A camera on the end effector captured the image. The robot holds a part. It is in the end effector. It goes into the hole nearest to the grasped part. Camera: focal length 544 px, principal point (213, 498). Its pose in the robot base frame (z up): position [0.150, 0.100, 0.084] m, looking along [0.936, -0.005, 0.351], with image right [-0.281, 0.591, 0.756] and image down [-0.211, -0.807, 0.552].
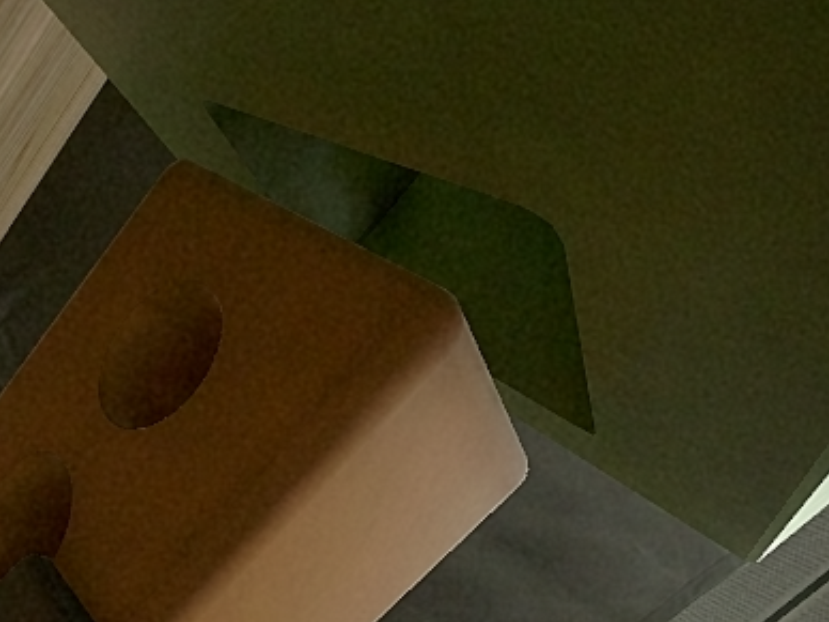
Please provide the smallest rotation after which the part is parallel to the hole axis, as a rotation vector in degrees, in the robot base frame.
[-1, 0, 0]
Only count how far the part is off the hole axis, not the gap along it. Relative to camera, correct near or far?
Far
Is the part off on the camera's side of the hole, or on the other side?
the camera's side
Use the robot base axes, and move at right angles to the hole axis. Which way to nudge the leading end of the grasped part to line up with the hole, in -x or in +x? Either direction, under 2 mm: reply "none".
+x
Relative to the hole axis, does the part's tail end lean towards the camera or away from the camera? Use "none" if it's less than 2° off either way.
none
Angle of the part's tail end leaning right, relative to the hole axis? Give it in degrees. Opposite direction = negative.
-1
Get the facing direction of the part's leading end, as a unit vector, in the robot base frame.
[-0.23, 0.97, 0.01]
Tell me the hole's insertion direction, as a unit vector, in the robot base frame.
[-0.23, 0.97, 0.00]
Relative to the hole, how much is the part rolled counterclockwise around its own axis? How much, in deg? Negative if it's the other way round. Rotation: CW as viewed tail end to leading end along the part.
1
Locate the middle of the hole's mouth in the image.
(392, 264)
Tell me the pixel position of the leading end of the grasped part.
(355, 301)
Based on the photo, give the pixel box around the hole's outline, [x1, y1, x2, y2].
[195, 95, 596, 438]
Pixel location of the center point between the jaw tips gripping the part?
(123, 606)
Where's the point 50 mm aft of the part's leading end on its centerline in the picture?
(132, 555)
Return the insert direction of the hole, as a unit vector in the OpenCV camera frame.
[0.64, -0.73, -0.22]
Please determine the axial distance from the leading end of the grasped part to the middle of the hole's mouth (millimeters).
8 mm
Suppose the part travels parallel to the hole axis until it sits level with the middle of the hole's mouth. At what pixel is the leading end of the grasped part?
(394, 254)
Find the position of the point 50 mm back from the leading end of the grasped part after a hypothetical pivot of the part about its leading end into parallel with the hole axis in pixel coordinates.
(135, 557)
